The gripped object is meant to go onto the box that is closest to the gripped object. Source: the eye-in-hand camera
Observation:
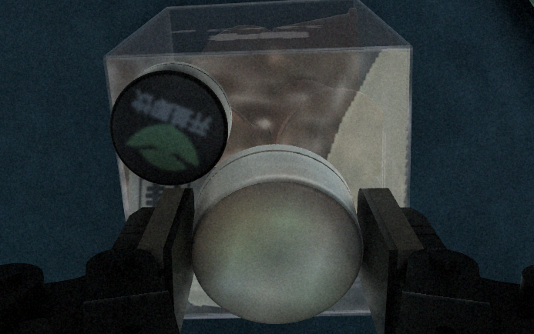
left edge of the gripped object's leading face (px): (195, 218)
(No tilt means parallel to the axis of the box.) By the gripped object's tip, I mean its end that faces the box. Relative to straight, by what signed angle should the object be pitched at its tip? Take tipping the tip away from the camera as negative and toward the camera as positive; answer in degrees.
-5.2°
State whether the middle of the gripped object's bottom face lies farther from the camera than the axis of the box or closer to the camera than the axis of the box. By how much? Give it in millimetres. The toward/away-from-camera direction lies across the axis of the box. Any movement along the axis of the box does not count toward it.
closer, 1 mm
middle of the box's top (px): (265, 195)
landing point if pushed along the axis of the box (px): (273, 193)
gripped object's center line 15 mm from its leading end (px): (276, 248)
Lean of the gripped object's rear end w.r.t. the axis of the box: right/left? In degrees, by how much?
right, 0.8°
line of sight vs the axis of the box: 23.6°
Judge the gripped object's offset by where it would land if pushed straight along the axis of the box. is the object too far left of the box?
no
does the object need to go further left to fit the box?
yes
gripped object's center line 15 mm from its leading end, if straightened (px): (275, 243)
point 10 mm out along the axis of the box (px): (265, 210)
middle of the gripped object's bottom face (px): (274, 215)
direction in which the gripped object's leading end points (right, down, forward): [-0.01, -0.42, 0.91]
